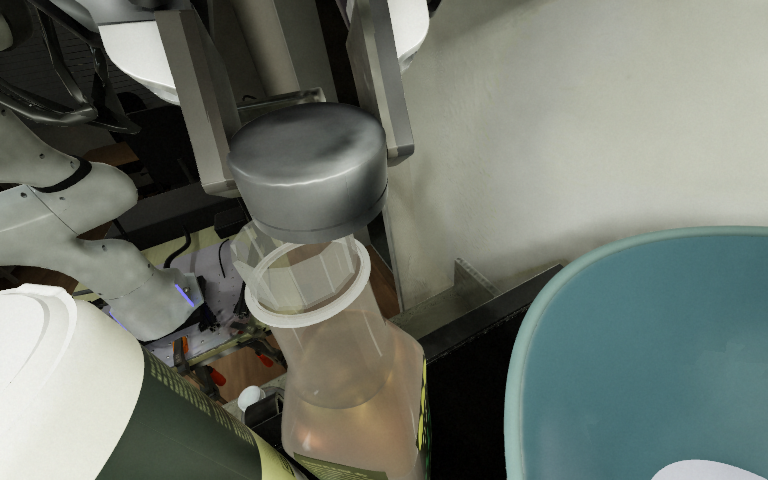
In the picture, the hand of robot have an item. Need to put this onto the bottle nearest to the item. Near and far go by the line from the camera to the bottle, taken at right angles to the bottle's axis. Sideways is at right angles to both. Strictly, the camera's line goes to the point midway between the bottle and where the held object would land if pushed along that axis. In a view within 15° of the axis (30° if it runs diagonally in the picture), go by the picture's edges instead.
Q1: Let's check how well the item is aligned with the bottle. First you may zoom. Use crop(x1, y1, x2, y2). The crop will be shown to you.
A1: crop(120, 70, 470, 420)
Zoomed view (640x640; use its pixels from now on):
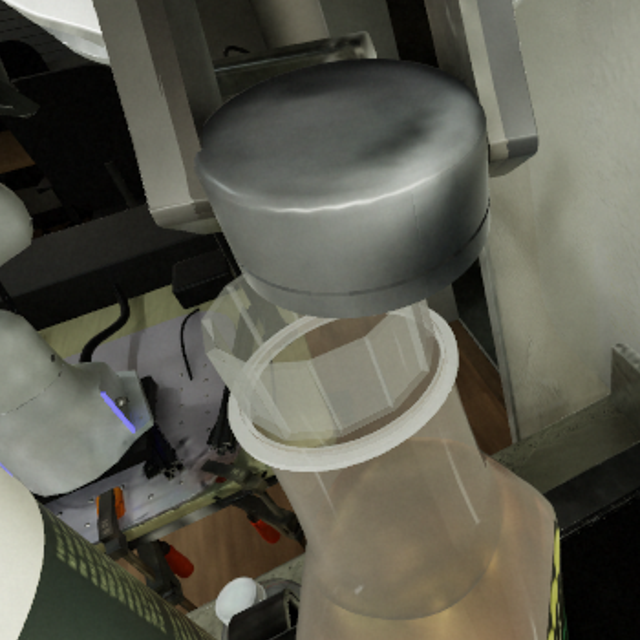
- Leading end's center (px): (368, 227)
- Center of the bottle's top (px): (311, 293)
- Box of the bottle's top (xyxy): [200, 236, 416, 370]
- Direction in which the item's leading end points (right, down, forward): [0.01, 0.67, 0.74]
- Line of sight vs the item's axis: 53 degrees
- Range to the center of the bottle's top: 8.3 cm
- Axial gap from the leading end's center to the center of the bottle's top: 5.8 mm
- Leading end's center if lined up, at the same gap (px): (297, 261)
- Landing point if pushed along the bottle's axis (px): (378, 258)
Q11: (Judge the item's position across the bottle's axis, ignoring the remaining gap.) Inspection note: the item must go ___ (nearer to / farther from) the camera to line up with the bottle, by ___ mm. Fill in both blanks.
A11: Nearer to, 3.5 mm
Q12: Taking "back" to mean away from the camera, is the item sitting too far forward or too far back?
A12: too far back
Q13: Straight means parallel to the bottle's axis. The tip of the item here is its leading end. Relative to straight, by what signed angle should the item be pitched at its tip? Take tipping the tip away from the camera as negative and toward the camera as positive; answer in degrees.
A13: +11°
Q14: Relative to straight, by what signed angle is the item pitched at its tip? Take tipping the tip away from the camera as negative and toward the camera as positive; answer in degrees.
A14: -11°
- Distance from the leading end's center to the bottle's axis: 12.0 mm
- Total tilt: 11 degrees
